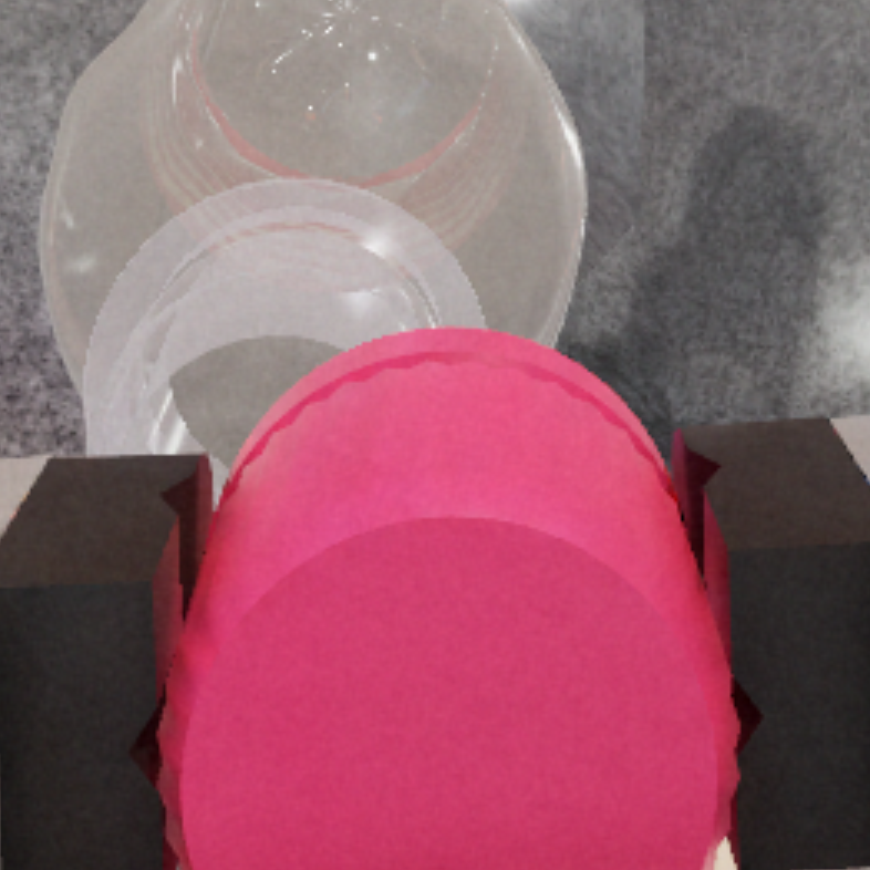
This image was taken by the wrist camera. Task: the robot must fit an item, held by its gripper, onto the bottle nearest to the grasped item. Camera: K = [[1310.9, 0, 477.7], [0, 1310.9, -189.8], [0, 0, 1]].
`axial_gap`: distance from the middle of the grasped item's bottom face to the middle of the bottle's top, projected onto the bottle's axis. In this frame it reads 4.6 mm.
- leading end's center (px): (448, 565)
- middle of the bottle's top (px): (273, 495)
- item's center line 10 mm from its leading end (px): (449, 665)
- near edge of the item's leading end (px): (455, 326)
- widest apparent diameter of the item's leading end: 481 px
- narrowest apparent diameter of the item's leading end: 470 px
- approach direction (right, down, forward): [-0.07, 0.01, 1.00]
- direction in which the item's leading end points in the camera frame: [-0.03, 0.00, 1.00]
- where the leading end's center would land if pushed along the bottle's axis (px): (445, 527)

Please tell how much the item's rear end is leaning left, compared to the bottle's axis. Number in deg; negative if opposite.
3

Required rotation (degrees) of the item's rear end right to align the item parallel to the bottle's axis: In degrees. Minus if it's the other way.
3

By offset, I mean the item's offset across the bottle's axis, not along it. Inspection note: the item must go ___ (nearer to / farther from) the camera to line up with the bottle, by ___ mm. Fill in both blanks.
Nearer to, 2 mm

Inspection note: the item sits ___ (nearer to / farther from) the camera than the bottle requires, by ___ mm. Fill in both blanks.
Farther from, 2 mm
